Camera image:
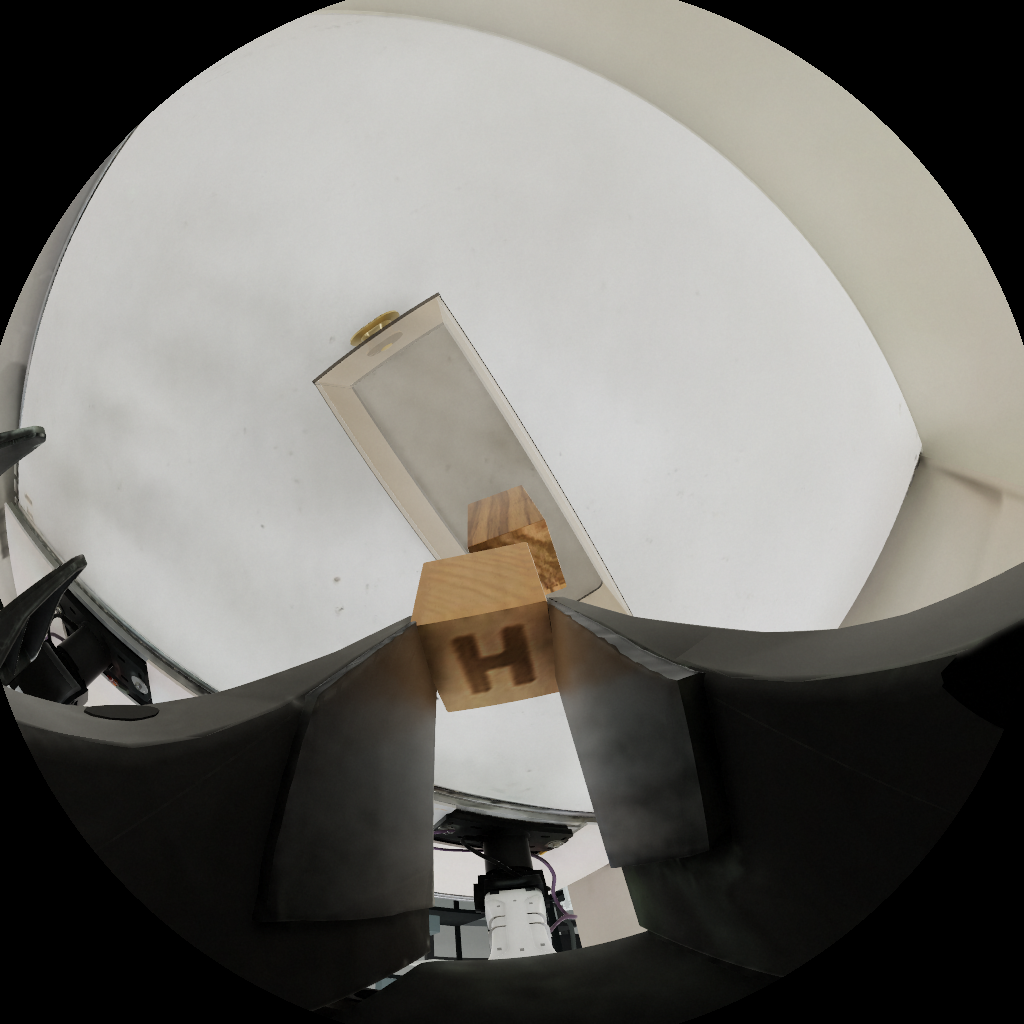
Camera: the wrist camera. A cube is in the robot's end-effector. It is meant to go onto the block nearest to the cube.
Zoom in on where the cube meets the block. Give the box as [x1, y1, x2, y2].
[290, 430, 580, 720]
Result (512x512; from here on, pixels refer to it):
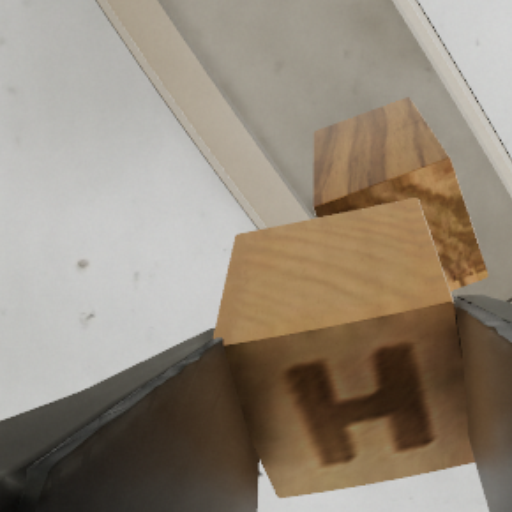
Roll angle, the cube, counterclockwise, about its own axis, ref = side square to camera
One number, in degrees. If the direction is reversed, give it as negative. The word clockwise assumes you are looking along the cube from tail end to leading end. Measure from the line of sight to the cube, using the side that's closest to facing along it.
8
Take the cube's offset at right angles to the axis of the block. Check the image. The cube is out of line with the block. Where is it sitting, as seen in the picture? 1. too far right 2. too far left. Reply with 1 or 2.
2
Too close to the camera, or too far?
Too close.
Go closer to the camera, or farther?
Farther.
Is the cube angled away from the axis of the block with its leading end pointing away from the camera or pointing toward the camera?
Toward
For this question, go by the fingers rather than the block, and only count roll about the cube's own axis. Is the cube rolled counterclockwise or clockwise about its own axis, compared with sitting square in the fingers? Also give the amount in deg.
Counterclockwise, 6°
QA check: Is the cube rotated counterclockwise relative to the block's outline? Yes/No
No
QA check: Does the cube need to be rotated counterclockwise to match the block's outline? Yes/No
Yes
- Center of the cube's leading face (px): (345, 292)
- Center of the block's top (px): (404, 244)
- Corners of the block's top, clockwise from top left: (311, 207), (451, 156), (490, 278), (362, 324)
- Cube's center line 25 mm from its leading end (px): (353, 391)
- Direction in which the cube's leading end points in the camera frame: [-0.11, -0.34, 0.93]
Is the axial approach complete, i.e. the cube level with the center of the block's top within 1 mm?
No
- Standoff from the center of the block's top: 25.5 mm
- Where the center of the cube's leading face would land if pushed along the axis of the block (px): (339, 230)
